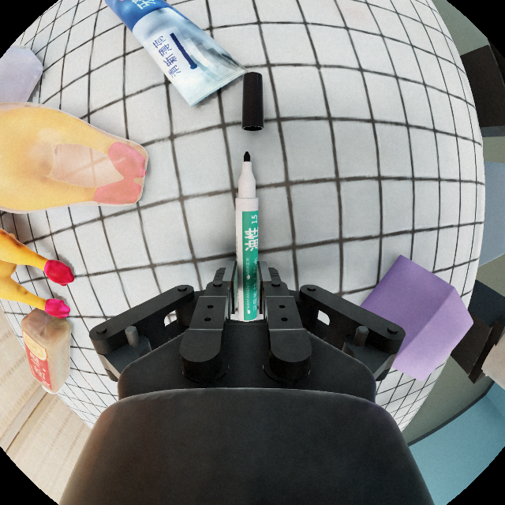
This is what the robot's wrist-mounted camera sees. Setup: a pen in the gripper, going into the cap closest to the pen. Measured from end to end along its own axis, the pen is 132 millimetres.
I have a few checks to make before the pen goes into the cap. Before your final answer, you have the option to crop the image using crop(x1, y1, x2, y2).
crop(190, 110, 290, 210)
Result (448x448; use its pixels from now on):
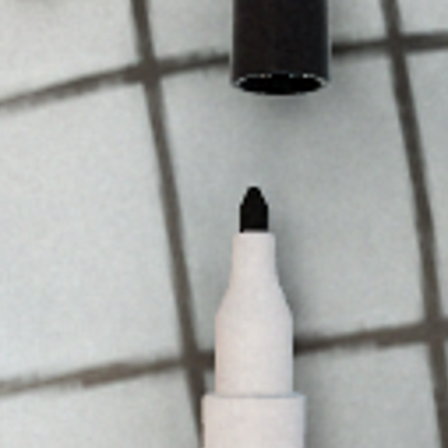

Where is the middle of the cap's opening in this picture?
(280, 84)

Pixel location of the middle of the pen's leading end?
(254, 187)

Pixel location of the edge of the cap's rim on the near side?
(281, 75)

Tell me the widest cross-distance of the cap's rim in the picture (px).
80

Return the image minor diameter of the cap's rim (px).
19

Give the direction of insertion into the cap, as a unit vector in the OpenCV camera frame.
[0.00, -0.95, -0.31]

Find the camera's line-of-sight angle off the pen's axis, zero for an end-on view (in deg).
81

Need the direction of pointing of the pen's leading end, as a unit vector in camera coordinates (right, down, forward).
[0.00, -0.96, -0.29]

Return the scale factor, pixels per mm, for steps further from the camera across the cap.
1.6

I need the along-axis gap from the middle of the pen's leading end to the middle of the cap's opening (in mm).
16

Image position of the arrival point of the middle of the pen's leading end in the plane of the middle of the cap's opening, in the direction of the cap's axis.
(253, 85)

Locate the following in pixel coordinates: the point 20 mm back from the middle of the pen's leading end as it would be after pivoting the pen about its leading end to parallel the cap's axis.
(254, 319)

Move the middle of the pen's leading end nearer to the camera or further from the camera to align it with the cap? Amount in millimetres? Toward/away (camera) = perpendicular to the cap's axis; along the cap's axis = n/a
Can't tell exactly from this view: somewhere between 9 mm nearer and 1 mm further. I'd look again from closer, or from another side.

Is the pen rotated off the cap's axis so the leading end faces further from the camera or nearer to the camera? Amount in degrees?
1° further

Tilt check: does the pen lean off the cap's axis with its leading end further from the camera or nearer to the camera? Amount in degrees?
1° further

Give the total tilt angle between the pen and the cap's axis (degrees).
1
